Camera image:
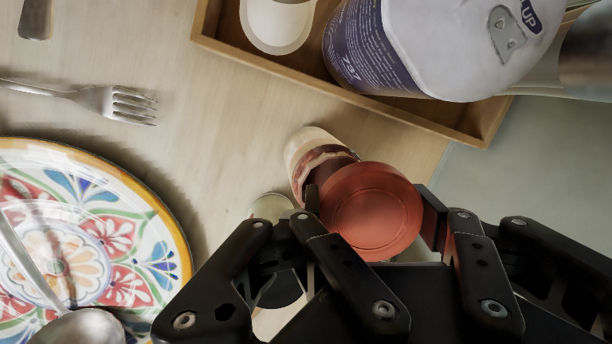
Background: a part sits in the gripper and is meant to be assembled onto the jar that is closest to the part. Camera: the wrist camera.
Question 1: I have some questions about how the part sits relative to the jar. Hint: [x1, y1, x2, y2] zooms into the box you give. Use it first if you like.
[270, 100, 460, 290]
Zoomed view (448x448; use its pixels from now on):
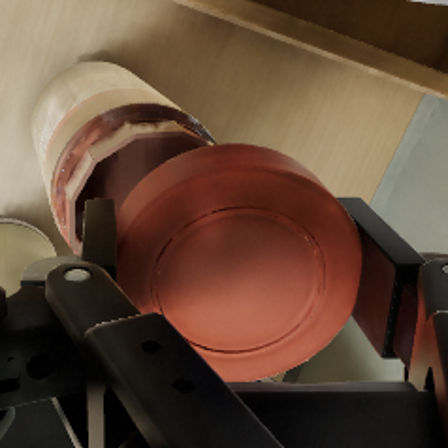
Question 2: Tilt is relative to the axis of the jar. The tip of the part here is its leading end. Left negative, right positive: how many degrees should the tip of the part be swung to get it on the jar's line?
-8°
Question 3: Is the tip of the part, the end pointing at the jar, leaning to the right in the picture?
Yes
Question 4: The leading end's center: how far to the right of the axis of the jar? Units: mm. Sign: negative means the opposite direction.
10
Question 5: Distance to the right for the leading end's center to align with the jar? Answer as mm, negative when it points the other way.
-10
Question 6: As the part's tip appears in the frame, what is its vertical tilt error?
Tip tilted up
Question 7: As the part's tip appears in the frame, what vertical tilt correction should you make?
Tip tilted down
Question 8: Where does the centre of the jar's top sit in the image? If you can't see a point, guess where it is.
[158, 217]
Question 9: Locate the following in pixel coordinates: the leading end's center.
[223, 251]
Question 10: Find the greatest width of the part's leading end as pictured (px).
233 px
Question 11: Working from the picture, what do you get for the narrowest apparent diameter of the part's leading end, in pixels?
199 px
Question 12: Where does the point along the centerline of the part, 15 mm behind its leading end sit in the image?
[237, 285]
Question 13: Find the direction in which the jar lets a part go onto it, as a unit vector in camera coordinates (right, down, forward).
[-0.14, -0.30, 0.94]
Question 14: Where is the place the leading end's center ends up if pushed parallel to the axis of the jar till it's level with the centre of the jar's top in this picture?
[195, 216]
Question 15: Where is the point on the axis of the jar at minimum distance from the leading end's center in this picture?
[181, 253]
